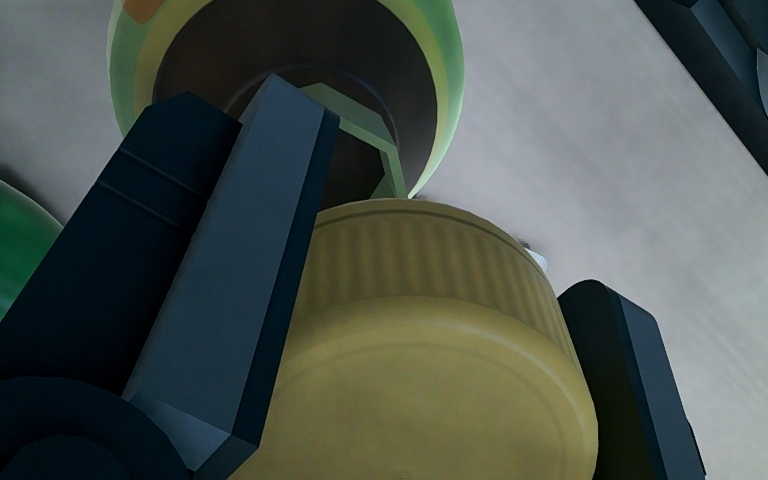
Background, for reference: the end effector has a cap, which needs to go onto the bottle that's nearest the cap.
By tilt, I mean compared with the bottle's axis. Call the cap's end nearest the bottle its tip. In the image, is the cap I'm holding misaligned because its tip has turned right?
Yes

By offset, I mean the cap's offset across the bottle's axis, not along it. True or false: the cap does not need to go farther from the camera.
False

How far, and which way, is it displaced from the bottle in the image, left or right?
3.6 mm right
